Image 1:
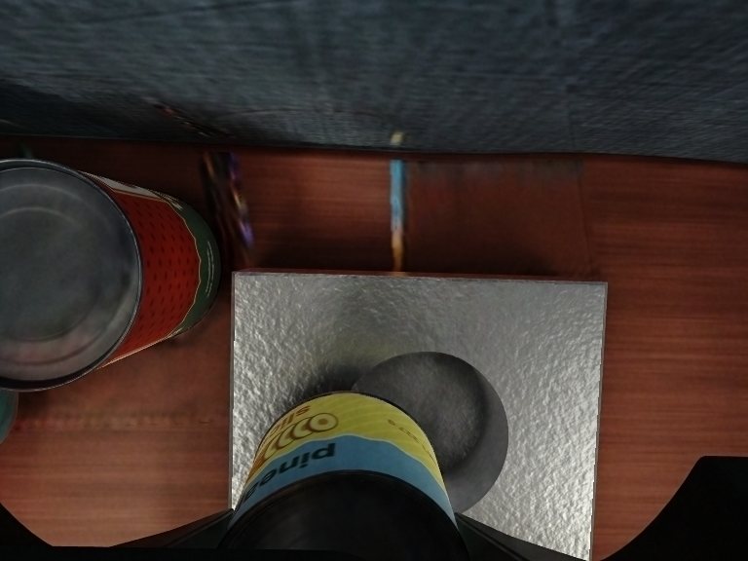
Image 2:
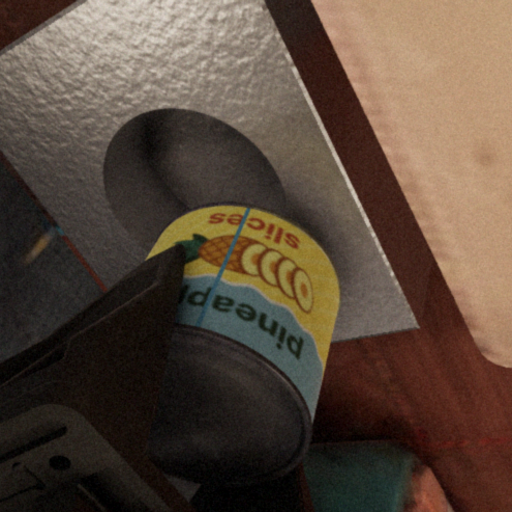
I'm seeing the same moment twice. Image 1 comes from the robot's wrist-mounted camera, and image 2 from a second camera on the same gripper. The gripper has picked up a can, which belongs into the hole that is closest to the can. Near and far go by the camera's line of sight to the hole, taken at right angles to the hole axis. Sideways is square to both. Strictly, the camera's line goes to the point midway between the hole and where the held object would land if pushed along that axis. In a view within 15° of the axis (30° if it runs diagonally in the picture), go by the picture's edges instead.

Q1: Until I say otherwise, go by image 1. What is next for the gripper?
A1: Tilt the can's rear end 2° right and 4° to the near side, pivoting on its leading end. Move the can 29.2 mm right and 4.3 mm to the near side. Then guide it straight in.
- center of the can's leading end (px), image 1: [346, 480]
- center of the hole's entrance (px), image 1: [421, 438]
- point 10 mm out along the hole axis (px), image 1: [426, 448]
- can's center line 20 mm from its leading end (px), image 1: [344, 515]
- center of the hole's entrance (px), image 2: [192, 202]
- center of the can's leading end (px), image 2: [244, 284]
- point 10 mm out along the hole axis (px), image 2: [181, 218]
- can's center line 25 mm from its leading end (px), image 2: [224, 337]
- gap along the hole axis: 13.6 mm
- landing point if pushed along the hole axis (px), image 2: [256, 260]
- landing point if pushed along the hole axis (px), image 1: [346, 463]
